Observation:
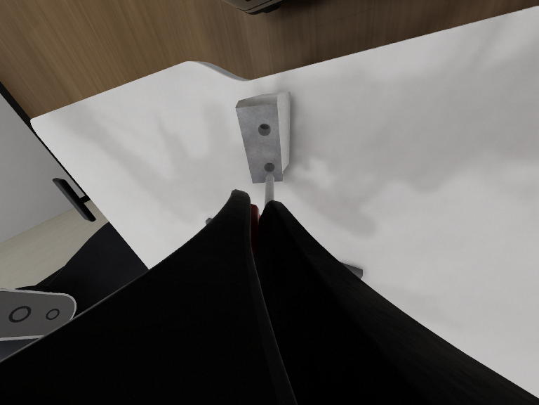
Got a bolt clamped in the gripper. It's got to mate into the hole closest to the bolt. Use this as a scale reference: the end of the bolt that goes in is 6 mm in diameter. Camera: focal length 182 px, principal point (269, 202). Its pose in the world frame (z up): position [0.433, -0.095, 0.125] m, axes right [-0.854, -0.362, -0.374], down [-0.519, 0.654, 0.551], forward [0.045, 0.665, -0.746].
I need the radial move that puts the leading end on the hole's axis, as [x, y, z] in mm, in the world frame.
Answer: [0.0, 2.1, 0.0]
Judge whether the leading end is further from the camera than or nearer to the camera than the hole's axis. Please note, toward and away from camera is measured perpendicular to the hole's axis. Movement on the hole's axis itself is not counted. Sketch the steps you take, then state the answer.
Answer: Leading end at (270, 174), hole at (269, 167)
Gap along the axis ≈ 11.9 mm
Pushed straight in, it lands at (270, 165)
Its miss has a component of 2.2 px nearer to the camera
Scale that way ≈ 1.1 px/mm
Offset = 2.2 / 1.1 = 2.0 mm
Answer: nearer
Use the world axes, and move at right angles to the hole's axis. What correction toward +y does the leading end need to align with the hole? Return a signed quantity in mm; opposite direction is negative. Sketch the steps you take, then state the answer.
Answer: Move to the right ≈ -0.7 mm, along [-0.87, -0.33, -0.36]
Move further from the camera ≈ 2.0 mm, along [-0.31, 0.94, -0.13]
y: -0.7 × -0.33 + 2.0 × 0.94 = 2.1 mm
Answer: 2.1
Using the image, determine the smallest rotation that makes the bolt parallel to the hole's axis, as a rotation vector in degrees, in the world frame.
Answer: [4, 2, 2]
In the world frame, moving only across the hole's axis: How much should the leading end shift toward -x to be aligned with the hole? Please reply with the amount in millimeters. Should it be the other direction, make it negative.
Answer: 0.0
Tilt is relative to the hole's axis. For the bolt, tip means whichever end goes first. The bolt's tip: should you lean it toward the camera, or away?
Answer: away
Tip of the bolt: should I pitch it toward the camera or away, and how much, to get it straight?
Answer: Away, 5°
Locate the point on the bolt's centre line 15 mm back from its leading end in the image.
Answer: (269, 189)
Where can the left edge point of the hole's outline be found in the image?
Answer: (264, 167)
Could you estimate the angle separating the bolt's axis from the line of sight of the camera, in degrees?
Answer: 41°
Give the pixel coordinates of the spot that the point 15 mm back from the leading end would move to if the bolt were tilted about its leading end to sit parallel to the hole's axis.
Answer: (269, 188)
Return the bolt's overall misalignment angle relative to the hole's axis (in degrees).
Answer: 5°
